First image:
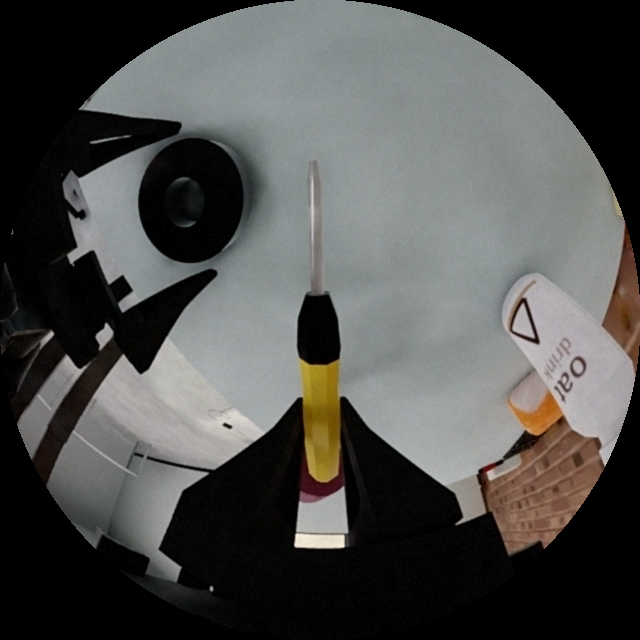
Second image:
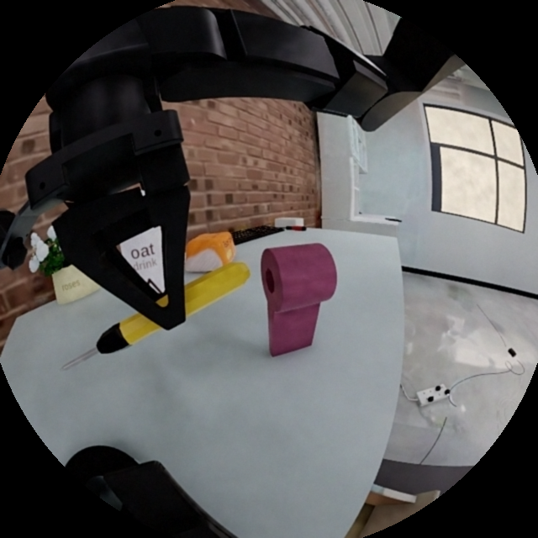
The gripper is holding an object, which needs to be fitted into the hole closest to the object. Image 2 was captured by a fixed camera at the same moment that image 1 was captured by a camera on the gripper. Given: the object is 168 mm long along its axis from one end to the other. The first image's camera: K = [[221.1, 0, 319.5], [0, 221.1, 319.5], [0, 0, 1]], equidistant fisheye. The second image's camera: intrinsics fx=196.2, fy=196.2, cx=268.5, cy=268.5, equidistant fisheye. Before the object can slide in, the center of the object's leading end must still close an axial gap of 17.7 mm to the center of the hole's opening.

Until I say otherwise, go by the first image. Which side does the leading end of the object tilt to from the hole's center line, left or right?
Right
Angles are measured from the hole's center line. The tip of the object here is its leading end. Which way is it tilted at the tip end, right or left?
right
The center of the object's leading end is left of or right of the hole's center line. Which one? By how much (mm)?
Left, 0.3 mm
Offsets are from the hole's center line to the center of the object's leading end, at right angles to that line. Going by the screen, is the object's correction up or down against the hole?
The correction is up on the screen.
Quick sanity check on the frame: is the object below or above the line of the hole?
Below
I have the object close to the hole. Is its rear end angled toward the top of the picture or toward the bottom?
Top
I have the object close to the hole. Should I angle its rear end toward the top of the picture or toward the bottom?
Bottom
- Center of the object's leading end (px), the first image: (324, 474)
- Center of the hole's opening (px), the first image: (318, 465)
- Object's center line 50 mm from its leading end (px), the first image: (322, 430)
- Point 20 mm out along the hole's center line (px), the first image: (325, 458)
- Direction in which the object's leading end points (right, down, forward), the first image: [0.03, 0.93, 0.37]
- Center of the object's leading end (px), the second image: (246, 269)
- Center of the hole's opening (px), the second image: (269, 280)
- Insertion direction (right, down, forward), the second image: [0.94, -0.14, 0.29]
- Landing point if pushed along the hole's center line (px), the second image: (269, 266)
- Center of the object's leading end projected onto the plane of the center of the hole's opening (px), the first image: (318, 480)
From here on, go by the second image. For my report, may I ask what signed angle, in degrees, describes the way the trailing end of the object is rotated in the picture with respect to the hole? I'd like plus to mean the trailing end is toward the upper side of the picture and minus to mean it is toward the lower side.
-18°
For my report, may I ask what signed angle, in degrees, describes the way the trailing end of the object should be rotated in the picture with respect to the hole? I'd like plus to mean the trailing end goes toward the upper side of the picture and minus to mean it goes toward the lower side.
+18°
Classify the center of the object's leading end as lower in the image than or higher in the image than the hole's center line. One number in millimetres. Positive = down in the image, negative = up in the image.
-11.1
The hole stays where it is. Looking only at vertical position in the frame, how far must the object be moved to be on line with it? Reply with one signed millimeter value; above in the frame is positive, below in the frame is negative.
-11.1 mm
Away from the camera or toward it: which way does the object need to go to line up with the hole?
away
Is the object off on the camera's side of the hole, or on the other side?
the camera's side
